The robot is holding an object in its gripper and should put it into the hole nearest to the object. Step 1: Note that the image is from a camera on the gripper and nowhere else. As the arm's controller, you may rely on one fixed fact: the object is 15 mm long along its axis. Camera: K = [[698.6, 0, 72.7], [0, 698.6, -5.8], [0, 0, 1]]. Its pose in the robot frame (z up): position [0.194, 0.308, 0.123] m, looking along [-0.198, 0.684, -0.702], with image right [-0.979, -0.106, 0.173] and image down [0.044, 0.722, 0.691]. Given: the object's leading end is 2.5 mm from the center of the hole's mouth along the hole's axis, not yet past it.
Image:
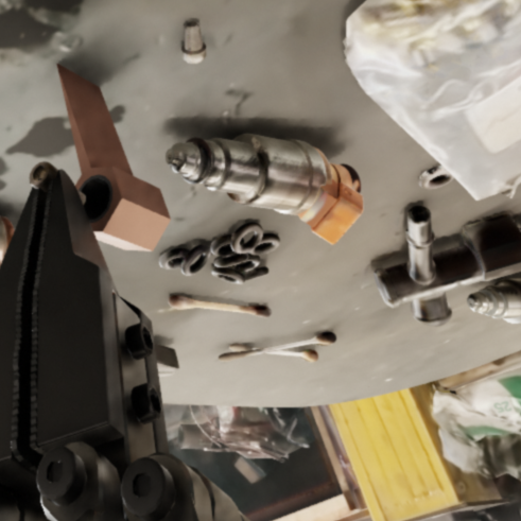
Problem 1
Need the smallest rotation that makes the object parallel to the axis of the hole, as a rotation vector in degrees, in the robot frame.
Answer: [-5, -6, 5]
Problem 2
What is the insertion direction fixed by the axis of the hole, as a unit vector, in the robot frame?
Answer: [-0.75, 0.66, 0.00]
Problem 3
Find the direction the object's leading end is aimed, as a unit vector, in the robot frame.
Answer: [-0.68, 0.72, 0.13]
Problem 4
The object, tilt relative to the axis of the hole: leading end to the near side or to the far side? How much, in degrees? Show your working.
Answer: Leading end at x=81, y=202
10 mm back along its center line: x=53, y=183
If it were straight, that would be at x=51, y=189
The difference has a component of 0.9 px to the far side
At about 3.08 px/mm, that's 0.9 / 3.08 = 0.3 mm
Its back end leans asin(0.3 / 10) = 2° that way, so its leading end points to the near side
Answer: 2° to the near side
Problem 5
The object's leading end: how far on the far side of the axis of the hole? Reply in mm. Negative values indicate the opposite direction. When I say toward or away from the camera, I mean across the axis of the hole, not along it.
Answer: 0.9
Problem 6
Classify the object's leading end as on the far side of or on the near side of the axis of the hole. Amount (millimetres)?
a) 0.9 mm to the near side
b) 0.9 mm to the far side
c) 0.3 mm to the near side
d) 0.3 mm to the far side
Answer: b
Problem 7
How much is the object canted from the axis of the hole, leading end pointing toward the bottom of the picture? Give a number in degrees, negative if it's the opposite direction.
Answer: 9
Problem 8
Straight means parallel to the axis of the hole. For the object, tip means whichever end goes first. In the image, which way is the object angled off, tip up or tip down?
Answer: Tip down
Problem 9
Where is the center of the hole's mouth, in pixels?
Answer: x=93, y=198
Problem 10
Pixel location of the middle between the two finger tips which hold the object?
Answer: x=55, y=168
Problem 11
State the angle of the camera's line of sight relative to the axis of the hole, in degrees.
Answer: 44
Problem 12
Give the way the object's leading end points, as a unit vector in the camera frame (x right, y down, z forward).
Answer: [0.62, 0.58, 0.53]
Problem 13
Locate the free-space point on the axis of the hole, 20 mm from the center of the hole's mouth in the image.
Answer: x=33, y=173
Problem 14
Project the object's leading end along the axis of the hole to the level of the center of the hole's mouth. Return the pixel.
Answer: x=88, y=204
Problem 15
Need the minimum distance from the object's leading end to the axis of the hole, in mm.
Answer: 2.0
